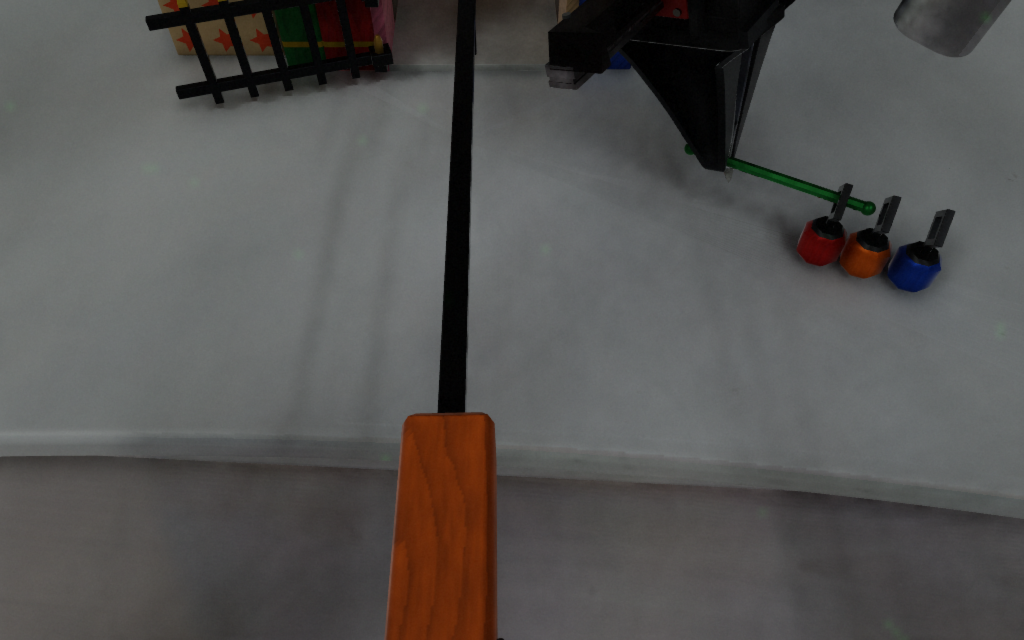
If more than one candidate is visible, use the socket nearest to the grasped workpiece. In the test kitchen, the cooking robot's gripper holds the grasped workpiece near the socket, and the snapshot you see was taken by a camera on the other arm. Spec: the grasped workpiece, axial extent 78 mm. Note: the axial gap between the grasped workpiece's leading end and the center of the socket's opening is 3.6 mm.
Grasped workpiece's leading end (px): [875, 210]
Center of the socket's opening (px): [882, 214]
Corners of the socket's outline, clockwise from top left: [884, 204], [889, 202], [881, 224], [876, 225]
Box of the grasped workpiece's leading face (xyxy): [872, 204, 878, 216]
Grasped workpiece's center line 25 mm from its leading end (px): [809, 188]
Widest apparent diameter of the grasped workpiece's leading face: 13 px
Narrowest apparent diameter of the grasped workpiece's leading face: 1 px
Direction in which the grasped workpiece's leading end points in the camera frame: [0.82, 0.40, -0.41]
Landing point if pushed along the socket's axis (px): [885, 213]
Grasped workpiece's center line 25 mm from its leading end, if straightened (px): [807, 193]
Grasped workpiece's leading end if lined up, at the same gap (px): [873, 211]

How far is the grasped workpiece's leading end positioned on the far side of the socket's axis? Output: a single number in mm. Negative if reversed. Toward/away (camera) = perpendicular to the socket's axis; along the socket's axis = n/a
-4

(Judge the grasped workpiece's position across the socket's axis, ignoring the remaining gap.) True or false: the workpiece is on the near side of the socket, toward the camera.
True

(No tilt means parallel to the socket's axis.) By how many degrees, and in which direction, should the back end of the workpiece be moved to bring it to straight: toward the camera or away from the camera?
13.5°, toward the camera

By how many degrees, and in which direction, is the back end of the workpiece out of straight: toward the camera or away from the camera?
13.5°, away from the camera

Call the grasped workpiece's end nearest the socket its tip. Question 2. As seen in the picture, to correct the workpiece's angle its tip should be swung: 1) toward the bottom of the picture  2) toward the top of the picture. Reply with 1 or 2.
2

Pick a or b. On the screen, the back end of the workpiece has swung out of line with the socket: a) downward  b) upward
b
